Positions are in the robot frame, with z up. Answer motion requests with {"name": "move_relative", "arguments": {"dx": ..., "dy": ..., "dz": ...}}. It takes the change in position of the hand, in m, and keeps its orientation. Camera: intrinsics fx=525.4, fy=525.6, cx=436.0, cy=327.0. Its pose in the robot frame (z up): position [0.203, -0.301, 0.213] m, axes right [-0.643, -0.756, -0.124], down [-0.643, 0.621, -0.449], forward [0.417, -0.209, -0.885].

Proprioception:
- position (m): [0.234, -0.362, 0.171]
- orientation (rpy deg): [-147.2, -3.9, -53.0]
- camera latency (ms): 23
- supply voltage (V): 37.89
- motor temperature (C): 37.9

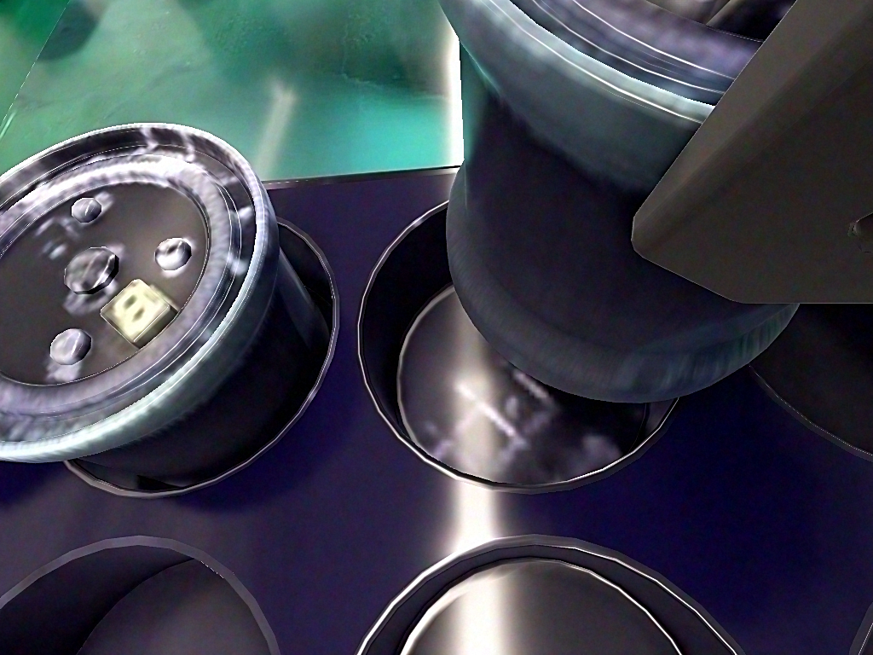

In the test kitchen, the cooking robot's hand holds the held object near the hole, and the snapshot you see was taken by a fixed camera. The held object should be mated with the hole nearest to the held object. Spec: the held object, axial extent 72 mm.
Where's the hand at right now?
[0.234, -0.362, 0.171]
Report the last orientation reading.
[-147.2, -3.9, -53.0]
